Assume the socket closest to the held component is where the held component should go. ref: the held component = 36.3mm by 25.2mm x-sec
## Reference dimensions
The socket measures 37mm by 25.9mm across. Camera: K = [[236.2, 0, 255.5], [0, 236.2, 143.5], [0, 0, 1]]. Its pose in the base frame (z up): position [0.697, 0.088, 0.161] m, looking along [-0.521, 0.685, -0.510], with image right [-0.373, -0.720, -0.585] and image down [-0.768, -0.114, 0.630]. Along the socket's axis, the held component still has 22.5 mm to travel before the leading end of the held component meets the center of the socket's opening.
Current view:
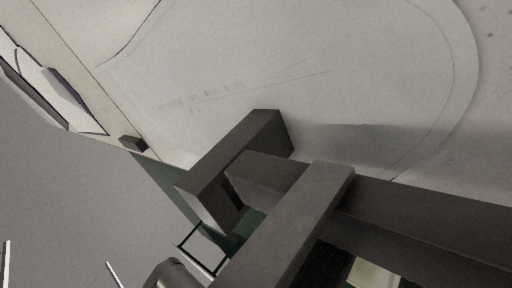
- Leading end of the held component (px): (244, 176)
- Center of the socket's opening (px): (239, 188)
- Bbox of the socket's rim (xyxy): [220, 163, 255, 212]
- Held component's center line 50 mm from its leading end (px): (297, 194)
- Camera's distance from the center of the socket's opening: 21.6 cm
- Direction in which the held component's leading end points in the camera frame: [-0.70, -0.13, 0.71]
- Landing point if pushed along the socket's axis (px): (225, 171)
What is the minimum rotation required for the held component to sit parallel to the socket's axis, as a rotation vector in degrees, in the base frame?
[2, 0, -1]
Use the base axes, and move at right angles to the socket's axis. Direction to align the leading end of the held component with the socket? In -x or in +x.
-x
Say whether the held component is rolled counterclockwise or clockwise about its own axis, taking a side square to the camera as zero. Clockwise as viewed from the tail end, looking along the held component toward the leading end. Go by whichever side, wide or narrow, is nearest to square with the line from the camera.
Clockwise
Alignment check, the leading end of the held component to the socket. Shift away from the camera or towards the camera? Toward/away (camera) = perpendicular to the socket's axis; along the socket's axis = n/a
Away
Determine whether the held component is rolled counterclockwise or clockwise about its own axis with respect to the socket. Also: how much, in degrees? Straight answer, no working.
Clockwise, 1 deg
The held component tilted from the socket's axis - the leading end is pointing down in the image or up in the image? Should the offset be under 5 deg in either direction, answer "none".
none
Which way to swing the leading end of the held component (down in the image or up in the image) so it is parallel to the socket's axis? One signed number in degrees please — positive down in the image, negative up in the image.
1
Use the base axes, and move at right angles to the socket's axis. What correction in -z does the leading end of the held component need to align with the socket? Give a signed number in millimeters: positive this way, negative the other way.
2.8
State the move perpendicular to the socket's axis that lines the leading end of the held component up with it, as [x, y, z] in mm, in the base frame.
[-24.2, 0.0, -2.8]
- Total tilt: 2 deg
